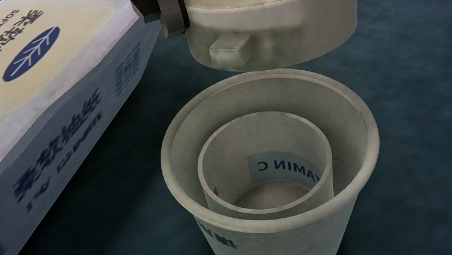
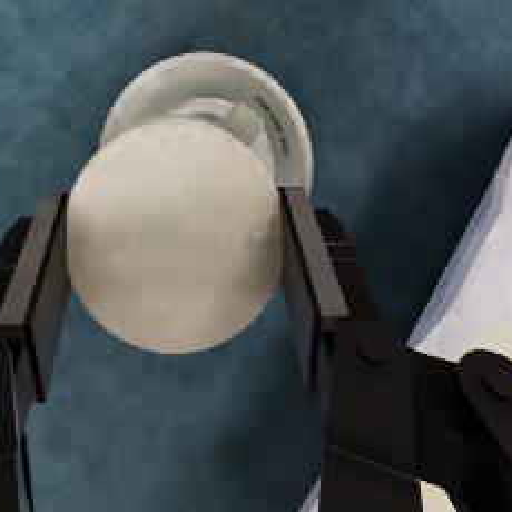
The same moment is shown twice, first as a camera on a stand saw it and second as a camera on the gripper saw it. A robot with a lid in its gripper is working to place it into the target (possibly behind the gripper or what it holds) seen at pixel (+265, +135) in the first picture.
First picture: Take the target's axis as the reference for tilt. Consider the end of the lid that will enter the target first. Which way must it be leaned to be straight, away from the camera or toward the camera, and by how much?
Away from the camera, 12°
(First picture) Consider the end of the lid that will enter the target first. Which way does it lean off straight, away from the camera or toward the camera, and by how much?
Toward the camera, 12°
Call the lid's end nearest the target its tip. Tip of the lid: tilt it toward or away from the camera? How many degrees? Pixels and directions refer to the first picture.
Away, 12°
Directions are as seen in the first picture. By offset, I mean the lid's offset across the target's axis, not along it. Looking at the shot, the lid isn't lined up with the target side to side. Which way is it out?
Right
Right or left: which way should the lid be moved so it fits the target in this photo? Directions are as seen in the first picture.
left
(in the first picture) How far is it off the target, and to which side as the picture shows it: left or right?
7 mm to the right
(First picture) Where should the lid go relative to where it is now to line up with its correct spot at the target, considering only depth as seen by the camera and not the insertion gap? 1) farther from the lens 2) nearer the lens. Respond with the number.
2
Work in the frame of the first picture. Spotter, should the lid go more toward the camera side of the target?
Yes
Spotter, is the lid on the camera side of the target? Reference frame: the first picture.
No
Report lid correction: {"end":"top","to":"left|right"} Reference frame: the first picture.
{"end":"top","to":"right"}
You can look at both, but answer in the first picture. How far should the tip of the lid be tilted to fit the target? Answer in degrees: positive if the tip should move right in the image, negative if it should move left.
-2°
